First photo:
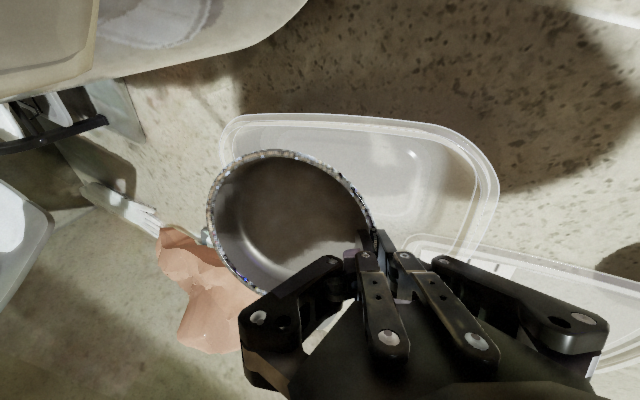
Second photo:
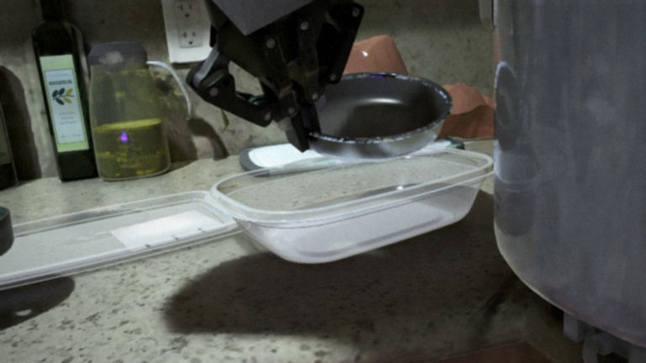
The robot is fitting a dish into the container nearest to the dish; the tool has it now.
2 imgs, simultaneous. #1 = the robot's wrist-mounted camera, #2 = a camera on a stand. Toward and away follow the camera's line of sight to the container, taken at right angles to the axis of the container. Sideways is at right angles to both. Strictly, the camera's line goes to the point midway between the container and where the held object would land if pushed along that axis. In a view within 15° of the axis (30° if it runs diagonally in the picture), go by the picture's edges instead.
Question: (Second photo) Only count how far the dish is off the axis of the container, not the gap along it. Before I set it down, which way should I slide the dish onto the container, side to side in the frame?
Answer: Left
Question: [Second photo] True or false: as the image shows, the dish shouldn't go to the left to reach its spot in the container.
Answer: False
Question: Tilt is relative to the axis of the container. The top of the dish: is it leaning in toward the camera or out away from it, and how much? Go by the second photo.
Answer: In toward the camera, 18.5 degrees
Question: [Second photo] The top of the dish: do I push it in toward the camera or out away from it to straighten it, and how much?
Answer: Out away from the camera, 18.5 degrees
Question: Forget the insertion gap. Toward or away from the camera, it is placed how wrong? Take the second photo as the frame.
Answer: Too far away from the camera
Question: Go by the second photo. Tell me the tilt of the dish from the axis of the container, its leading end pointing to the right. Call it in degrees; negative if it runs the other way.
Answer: -1.2
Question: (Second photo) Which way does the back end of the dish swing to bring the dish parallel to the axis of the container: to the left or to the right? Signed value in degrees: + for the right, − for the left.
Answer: -1.2
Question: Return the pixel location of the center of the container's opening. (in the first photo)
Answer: [328, 204]
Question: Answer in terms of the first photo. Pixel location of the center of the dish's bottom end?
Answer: [297, 223]
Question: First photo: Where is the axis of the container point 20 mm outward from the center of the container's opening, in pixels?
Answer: [319, 219]
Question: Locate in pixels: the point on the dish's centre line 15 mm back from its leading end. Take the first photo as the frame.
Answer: [290, 232]
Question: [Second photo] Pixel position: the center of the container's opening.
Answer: [355, 172]
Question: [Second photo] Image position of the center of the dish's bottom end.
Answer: [369, 131]
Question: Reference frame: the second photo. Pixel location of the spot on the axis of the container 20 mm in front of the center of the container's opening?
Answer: [353, 148]
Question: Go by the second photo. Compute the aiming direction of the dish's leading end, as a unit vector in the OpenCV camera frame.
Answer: [0.07, 0.84, 0.53]
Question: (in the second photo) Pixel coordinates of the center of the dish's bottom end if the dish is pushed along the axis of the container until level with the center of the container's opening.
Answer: [371, 169]
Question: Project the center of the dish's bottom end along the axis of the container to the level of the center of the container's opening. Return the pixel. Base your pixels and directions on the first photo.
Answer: [313, 200]
